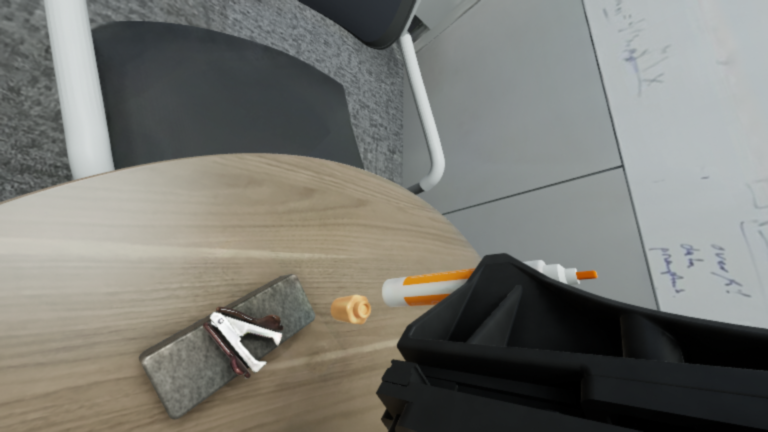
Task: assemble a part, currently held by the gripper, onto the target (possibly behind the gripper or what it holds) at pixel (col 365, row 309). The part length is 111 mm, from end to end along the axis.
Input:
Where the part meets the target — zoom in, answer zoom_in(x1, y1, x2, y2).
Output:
zoom_in(320, 230, 450, 360)
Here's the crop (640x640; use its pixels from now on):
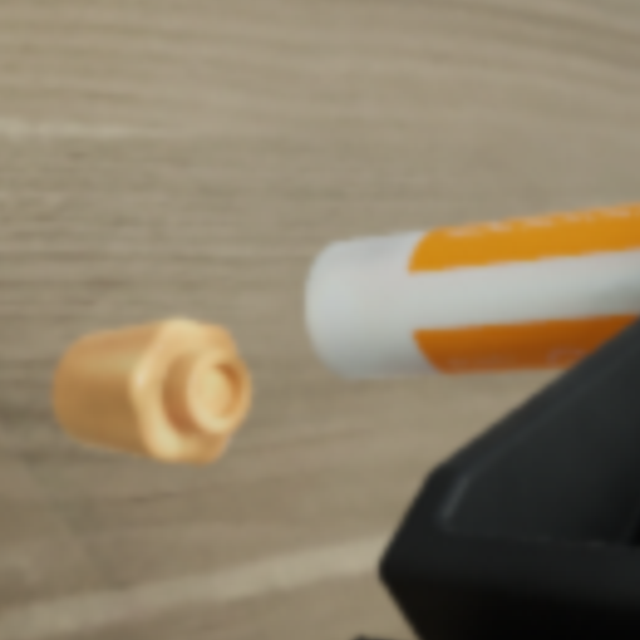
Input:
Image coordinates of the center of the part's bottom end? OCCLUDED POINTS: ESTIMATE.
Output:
(346, 310)
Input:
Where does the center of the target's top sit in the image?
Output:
(221, 392)
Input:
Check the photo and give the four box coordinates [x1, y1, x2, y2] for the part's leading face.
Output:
[303, 241, 387, 379]
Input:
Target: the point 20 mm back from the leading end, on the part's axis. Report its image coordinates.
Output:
(472, 298)
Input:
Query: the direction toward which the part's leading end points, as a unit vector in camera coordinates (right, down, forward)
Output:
[-0.76, 0.23, 0.61]
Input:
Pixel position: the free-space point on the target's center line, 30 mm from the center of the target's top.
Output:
(382, 395)
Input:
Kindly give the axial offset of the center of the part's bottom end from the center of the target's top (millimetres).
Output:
11.8 mm
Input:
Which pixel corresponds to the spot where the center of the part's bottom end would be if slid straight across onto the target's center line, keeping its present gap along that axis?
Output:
(280, 393)
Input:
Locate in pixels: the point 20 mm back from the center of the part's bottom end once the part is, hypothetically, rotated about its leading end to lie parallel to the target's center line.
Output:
(458, 305)
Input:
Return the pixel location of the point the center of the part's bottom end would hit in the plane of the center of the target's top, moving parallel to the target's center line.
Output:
(288, 312)
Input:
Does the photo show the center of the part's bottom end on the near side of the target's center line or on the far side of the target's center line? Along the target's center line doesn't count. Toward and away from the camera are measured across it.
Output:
Far side
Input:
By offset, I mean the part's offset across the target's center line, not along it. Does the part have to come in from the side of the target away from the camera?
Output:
Yes
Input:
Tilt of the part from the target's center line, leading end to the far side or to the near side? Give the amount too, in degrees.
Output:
Near side, 8.2°
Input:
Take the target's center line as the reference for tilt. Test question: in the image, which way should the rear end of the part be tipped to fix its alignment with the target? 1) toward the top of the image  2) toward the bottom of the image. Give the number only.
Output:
2
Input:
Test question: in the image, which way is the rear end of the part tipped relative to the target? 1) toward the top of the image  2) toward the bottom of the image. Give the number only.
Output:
1
